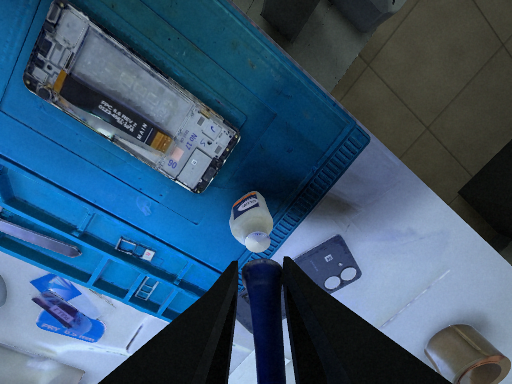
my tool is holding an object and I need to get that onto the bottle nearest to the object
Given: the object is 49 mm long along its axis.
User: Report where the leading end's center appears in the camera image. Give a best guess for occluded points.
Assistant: [262, 271]
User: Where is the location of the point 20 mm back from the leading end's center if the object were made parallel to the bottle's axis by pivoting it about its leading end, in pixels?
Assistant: [267, 302]
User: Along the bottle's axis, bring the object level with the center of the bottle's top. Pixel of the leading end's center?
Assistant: [257, 242]
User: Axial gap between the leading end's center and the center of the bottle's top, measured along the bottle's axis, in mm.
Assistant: 29 mm
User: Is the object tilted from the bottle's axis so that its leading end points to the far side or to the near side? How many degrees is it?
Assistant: 10 deg to the near side
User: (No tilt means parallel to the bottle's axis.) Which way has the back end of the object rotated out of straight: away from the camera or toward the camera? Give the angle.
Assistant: Away from the camera, 10°
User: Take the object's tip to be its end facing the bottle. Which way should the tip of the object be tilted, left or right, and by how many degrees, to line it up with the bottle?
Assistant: Left, 3 degrees
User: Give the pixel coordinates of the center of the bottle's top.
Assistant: [257, 242]
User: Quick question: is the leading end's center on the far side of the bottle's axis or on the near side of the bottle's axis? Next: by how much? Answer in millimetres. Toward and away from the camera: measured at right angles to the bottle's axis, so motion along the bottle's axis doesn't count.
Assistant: 0 mm
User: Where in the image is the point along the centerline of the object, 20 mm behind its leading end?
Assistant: [265, 307]
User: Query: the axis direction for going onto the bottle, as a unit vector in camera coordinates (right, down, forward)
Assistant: [-0.08, -0.30, 0.95]
